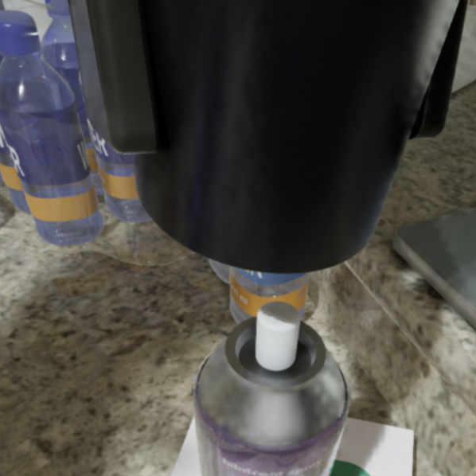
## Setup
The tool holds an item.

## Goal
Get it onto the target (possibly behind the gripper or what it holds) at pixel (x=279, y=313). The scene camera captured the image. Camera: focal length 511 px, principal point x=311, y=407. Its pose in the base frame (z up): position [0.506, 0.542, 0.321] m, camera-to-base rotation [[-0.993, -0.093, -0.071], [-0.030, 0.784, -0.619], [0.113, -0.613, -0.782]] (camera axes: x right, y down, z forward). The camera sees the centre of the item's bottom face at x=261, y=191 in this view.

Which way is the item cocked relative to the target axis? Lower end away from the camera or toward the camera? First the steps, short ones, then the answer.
If it were straight, the item would be seen about 61° from end-on
It's seen about 57° from end-on
Its tail end leans 61 - 57 = 4° toward the camera, so its lower end points away from the camera
Answer: away
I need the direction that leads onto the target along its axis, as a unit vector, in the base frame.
[0.00, 0.00, -1.00]
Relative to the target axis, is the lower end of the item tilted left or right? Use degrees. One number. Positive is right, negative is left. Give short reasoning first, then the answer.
Lower end at x=261, y=191
30 mm back along its center line: x=285, y=30
If it were straight, that would be at x=268, y=22
The difference has a component of 17.6 px right
At about 6.03 px/mm, that's 17.6 / 6.03 = 2.9 mm
Its tail end leans asin(2.9 / 30) = 6° that way, so its lower end points left
Answer: -6
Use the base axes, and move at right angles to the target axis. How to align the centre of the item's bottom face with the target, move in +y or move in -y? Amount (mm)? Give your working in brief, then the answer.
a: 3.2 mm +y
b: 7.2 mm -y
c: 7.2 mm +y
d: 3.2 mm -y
Move right ≈ 6.0 mm, along [-1.00, -0.04, 0.00]
Move away from the camera ≈ 3.0 mm, along [0.04, -1.00, 0.00]
y: 6.0 × -0.04 + 3.0 × -1.0 = -3.2 mm
Answer: d
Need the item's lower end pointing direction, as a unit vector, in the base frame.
[0.10, -0.06, -0.99]
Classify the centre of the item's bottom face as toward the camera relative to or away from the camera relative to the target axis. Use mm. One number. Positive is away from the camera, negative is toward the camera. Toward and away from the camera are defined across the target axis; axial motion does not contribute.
-3.0
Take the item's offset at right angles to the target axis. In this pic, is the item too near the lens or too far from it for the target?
Too near
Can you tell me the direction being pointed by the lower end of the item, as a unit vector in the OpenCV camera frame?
[-0.21, 0.55, 0.81]
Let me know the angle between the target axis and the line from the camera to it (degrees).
48 deg
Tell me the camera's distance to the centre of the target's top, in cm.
14.3 cm
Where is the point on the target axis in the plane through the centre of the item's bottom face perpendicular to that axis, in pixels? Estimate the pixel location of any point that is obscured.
x=289, y=186
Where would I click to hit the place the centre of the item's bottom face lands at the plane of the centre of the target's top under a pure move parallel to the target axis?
x=256, y=318
